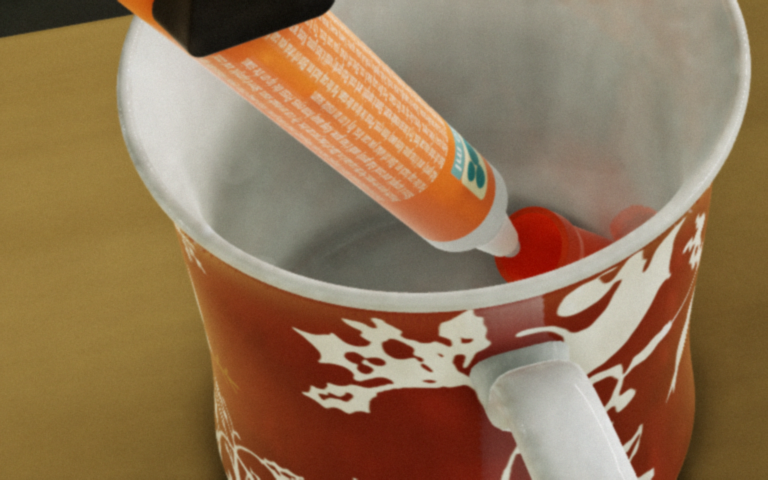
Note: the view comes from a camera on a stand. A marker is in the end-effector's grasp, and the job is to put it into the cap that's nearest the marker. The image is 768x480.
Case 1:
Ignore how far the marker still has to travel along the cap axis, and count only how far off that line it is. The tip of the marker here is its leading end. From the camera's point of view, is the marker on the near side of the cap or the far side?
The far side.

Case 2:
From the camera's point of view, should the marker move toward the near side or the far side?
Toward the near side.

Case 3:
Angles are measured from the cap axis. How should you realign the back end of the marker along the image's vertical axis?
Tilt it down

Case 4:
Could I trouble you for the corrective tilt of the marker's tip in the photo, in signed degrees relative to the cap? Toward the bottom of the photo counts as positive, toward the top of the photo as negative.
-11°

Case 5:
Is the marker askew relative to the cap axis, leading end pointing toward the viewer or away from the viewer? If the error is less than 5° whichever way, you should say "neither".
Away

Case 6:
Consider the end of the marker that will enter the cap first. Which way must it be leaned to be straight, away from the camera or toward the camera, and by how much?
Toward the camera, 6°
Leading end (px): (512, 249)
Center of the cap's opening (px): (530, 248)
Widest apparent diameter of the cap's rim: 71 px
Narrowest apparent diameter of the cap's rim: 61 px
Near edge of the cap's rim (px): (560, 256)
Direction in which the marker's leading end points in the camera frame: [0.42, 0.30, 0.86]
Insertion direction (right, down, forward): [0.57, 0.14, 0.81]
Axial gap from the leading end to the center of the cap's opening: 1.3 mm
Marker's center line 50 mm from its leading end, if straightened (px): (351, 205)
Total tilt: 13°
